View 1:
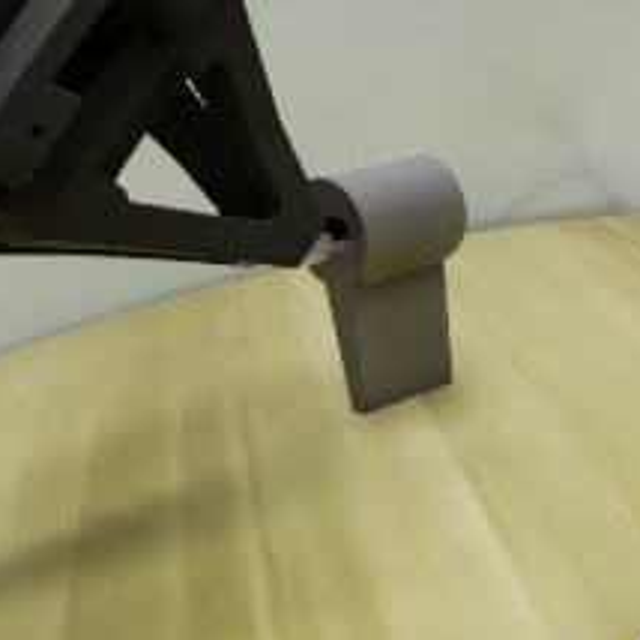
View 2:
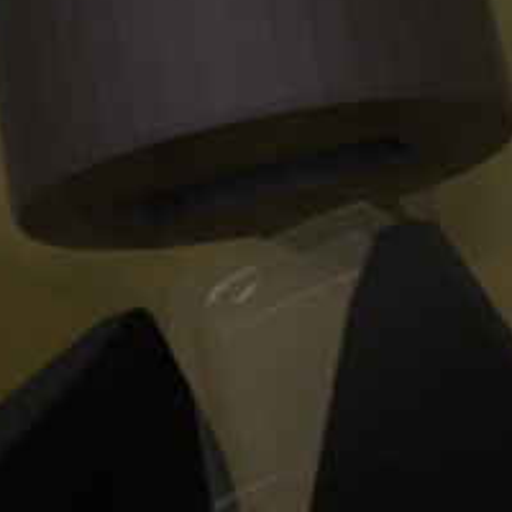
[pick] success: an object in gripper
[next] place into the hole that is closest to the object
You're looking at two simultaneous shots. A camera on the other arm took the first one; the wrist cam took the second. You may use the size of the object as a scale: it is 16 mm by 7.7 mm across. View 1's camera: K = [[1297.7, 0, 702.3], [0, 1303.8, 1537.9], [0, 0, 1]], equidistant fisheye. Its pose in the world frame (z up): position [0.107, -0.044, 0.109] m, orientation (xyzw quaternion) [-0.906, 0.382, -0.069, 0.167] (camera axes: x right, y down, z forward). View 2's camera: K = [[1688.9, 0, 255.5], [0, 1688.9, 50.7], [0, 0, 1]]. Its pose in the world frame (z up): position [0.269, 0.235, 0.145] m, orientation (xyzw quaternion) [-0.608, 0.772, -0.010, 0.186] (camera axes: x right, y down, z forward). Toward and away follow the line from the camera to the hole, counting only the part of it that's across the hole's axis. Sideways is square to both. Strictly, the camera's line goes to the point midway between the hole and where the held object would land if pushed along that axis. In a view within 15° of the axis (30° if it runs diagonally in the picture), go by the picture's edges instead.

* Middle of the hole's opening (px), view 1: (328,233)
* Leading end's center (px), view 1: (314,250)
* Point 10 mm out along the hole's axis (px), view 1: (292,244)
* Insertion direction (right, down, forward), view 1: [0.70, -0.67, 0.25]
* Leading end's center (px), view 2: (283,255)
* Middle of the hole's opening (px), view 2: (269,182)
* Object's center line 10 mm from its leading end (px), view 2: (317,400)
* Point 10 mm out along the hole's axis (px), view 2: (301,340)
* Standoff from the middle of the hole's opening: 4.0 mm
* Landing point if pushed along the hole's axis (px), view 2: (271,195)
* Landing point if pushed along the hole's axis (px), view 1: (328,246)
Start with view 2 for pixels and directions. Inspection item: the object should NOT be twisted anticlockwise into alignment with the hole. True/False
True
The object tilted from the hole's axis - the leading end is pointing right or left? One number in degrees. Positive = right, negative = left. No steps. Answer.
-1
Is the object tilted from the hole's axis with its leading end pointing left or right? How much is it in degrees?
Left, 1°
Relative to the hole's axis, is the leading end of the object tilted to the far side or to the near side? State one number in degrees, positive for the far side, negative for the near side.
+16
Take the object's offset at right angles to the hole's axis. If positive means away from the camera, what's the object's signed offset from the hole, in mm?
+3.7 mm
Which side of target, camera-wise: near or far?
Far.
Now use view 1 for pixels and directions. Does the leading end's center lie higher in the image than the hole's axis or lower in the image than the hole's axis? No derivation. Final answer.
Lower
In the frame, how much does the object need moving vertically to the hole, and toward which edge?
3.3 mm, toward the top edge
